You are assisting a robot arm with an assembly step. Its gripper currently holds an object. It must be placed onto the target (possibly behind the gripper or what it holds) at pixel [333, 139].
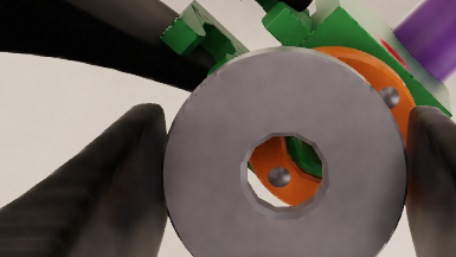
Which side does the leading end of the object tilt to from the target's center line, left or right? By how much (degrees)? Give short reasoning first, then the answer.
Leading end at [285, 159]
10 mm back along its center line: [284, 175]
If it were straight, that would be at [284, 184]
The difference has a component of 0.8 px right
At about 5.27 px/mm, that's 0.8 / 5.27 = 0.2 mm
Its rear end leans asin(0.2 / 10) = 1° that way, so its leading end points left
Answer: 1° left
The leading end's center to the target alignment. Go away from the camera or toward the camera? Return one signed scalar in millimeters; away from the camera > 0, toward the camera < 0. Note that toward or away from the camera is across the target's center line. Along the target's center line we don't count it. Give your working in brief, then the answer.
Leading end at [285, 159], target at [333, 139]
Gap along the axis ≈ 9.7 mm
Pushed straight on, it lands at [286, 138]
Its miss has a component of 2.8 px toward the camera
Scale that way ≈ 4.15 px/mm
Offset = 2.8 / 4.15 = 0.7 mm
Answer: 0.7
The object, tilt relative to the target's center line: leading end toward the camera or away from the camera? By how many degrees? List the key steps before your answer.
If it were straight, the object would be seen about 28° from end-on
It's seen about 17° from end-on
Its rear end leans 28 - 17 = 11° toward the camera, so its leading end points away from the camera
Answer: 11° away
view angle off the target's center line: 26°
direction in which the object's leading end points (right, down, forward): [0.01, -0.03, 1.00]
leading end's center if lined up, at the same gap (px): [335, 160]
